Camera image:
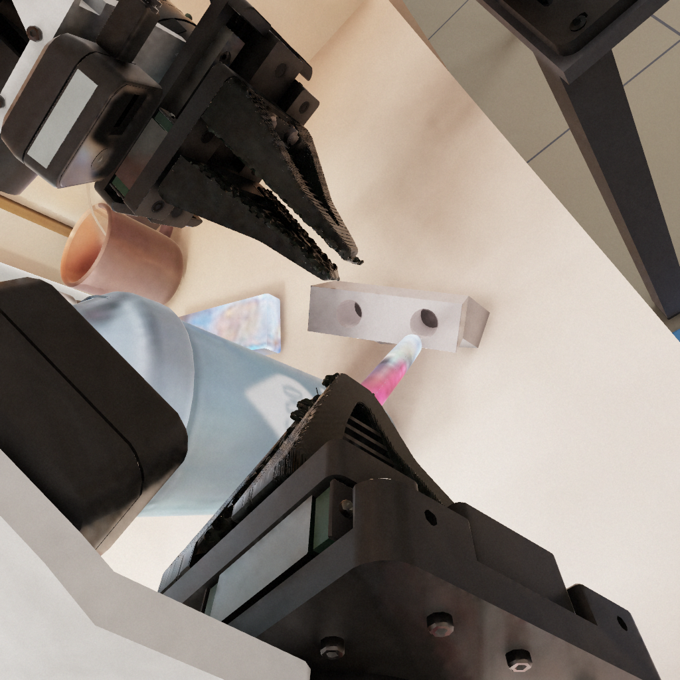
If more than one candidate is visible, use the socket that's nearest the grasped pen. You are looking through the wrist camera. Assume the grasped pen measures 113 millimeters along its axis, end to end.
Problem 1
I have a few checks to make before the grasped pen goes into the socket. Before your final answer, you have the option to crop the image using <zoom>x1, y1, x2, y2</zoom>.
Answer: <zoom>380, 290, 480, 390</zoom>
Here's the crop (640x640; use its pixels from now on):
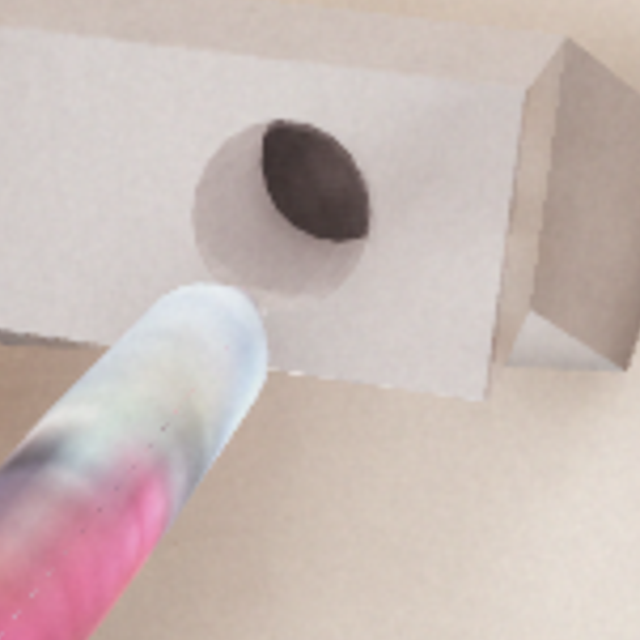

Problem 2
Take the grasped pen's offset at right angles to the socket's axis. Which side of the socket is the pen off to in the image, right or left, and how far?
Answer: Left, 2.7 mm

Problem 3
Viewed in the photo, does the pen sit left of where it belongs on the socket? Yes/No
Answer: Yes

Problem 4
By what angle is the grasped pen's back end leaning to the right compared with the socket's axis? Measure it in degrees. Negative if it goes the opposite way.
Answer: -3

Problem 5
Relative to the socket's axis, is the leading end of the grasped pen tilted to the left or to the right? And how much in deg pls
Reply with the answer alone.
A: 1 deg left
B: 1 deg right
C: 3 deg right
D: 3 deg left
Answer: C

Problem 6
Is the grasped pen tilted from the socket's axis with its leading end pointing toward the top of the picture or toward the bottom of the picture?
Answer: Up

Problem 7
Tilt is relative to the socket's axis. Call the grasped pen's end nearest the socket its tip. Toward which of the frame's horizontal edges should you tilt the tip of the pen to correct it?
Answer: Toward the bottom edge

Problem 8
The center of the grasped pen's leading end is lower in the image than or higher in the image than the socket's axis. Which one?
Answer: Lower

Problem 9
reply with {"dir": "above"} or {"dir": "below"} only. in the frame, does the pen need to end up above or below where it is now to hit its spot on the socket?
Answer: {"dir": "above"}
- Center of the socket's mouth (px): [280, 215]
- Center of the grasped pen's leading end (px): [236, 313]
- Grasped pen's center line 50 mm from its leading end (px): [66, 523]
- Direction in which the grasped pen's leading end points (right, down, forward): [0.36, -0.28, 0.89]
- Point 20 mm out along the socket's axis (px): [240, 255]
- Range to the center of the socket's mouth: 26.4 cm

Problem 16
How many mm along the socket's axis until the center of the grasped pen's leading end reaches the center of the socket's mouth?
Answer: Unclear from nearly end-on: probably 0 to 9 mm. A look from the side would help.
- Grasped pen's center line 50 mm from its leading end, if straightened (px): [111, 446]
